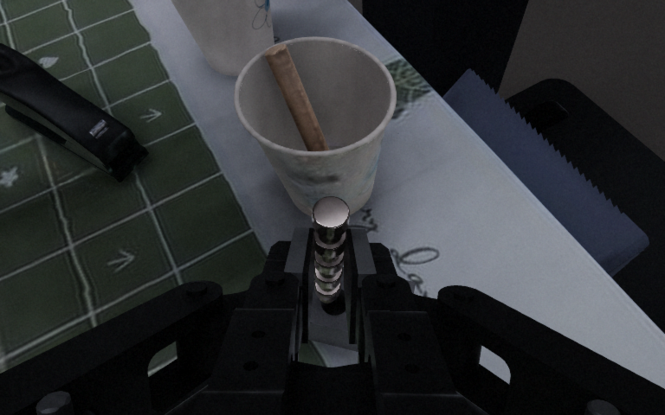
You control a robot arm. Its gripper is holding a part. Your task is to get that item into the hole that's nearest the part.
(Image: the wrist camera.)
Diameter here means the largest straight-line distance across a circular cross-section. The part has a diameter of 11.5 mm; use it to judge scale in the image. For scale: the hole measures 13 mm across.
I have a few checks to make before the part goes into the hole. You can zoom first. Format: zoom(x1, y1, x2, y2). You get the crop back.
zoom(270, 240, 370, 340)
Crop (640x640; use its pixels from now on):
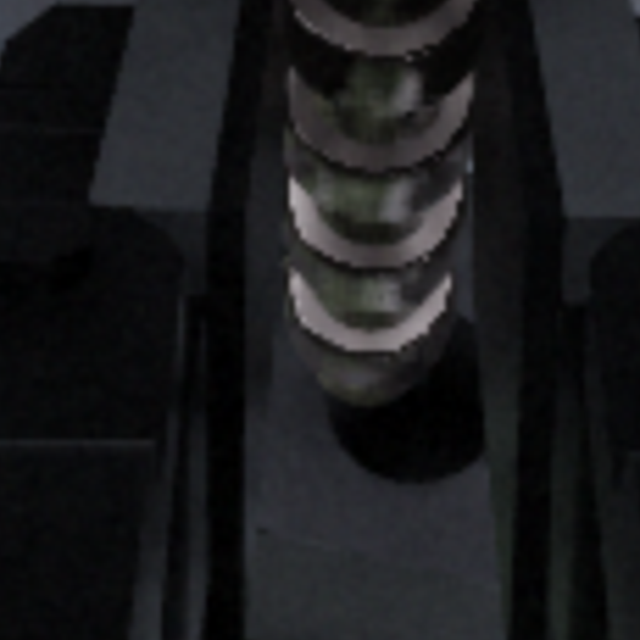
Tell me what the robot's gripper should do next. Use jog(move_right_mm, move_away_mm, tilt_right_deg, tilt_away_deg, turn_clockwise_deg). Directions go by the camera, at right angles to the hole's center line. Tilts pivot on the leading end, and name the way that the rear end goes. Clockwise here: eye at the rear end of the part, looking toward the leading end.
jog(2.7, -2.8, -5, 2, 0)
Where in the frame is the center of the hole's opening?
x=416, y=392
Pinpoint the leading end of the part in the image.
x=367, y=353
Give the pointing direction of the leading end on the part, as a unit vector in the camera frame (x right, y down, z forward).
[-0.02, 0.49, 0.87]
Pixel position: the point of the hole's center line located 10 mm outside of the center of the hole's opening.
x=406, y=346
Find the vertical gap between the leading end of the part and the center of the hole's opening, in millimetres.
2 mm
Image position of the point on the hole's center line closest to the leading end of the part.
x=413, y=381
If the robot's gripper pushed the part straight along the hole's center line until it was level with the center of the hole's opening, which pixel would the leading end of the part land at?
x=370, y=364
